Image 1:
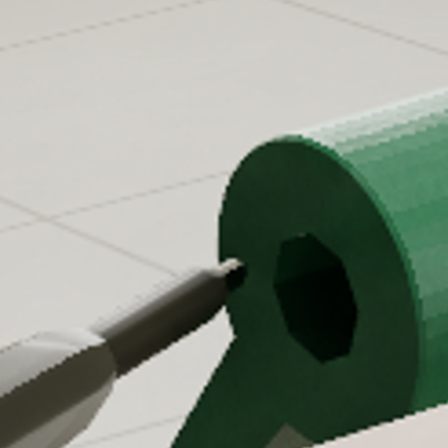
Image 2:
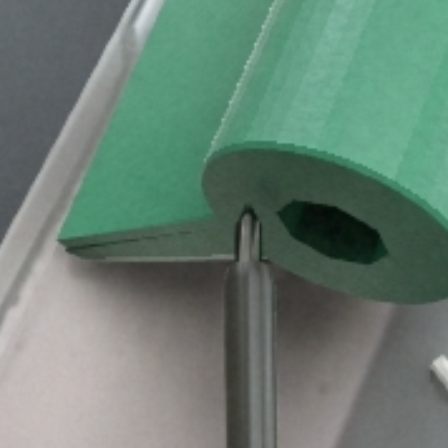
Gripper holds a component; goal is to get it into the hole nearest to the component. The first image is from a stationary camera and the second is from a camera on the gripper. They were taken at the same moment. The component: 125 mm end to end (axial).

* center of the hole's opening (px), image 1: (315, 297)
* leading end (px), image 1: (248, 263)
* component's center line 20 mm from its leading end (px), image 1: (141, 329)
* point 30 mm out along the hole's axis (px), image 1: (59, 379)
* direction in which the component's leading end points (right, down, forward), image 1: [0.55, -0.29, 0.78]
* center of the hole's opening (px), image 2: (332, 233)
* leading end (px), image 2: (247, 199)
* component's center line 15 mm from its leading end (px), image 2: (249, 331)
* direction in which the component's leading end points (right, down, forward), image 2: [-0.02, -0.98, 0.17]
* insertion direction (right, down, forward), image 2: [0.37, -0.92, 0.17]
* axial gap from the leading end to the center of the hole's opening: 0 mm
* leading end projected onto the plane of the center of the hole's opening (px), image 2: (249, 196)
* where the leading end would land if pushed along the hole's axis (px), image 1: (251, 262)

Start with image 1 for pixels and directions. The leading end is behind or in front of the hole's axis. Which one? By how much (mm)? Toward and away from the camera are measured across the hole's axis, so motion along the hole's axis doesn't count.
behind, 9 mm

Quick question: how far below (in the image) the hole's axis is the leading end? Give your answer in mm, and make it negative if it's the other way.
-5

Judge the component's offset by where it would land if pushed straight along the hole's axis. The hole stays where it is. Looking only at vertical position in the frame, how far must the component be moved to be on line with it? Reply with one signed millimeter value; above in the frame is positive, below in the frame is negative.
-5 mm

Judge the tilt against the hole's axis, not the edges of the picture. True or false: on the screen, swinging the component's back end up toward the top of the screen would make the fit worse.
False

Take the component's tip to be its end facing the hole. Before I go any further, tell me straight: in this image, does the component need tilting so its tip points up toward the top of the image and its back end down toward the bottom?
No

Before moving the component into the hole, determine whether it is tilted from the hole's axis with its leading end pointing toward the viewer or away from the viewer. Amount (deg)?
away, 21°

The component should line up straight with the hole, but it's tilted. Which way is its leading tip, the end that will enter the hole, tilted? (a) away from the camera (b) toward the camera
a
